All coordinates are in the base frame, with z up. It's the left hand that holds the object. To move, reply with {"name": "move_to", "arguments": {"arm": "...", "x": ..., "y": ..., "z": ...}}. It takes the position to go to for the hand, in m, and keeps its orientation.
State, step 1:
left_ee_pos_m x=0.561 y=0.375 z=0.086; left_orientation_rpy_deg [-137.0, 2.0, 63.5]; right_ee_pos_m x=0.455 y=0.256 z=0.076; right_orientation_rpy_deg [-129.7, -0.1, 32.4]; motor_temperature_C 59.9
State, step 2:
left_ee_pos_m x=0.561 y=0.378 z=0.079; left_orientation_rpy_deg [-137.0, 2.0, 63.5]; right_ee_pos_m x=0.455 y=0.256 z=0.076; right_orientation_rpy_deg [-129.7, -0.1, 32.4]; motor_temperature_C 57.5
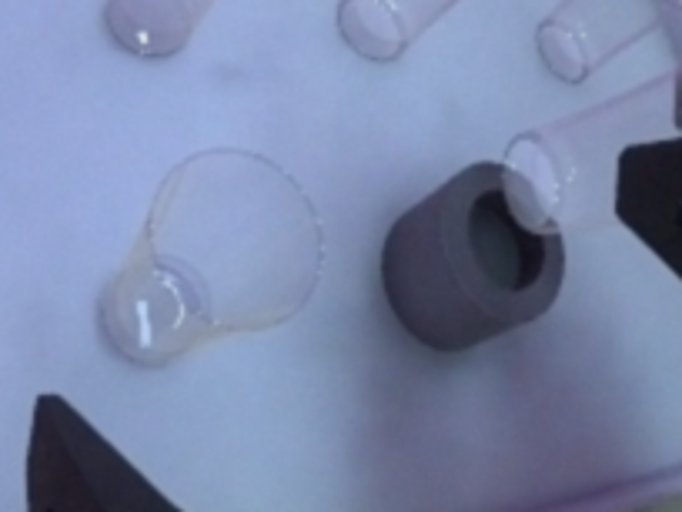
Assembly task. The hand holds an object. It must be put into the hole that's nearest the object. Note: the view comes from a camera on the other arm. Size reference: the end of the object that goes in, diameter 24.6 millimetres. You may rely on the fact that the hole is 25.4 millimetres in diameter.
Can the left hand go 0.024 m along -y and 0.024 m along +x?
{"name": "move_to", "arguments": {"arm": "left", "x": 0.585, "y": 0.354, "z": 0.079}}
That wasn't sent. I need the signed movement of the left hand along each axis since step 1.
x=0.000 y=0.003 z=-0.007
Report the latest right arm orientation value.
[-129.7, -0.1, 32.4]
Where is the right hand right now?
x=0.455 y=0.256 z=0.076
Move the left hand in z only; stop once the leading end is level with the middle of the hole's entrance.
{"name": "move_to", "arguments": {"arm": "left", "x": 0.561, "y": 0.378, "z": 0.070}}
